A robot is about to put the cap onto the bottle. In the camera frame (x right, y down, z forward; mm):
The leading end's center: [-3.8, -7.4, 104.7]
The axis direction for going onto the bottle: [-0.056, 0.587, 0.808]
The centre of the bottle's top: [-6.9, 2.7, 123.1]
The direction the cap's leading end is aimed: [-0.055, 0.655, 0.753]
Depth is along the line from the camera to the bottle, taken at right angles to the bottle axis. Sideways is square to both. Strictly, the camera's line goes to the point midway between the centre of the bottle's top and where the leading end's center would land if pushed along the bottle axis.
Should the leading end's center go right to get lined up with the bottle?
no
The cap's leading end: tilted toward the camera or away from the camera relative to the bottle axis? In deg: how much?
toward, 5°
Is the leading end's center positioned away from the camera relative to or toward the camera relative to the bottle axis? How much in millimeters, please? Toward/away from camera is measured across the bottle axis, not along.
toward, 3 mm
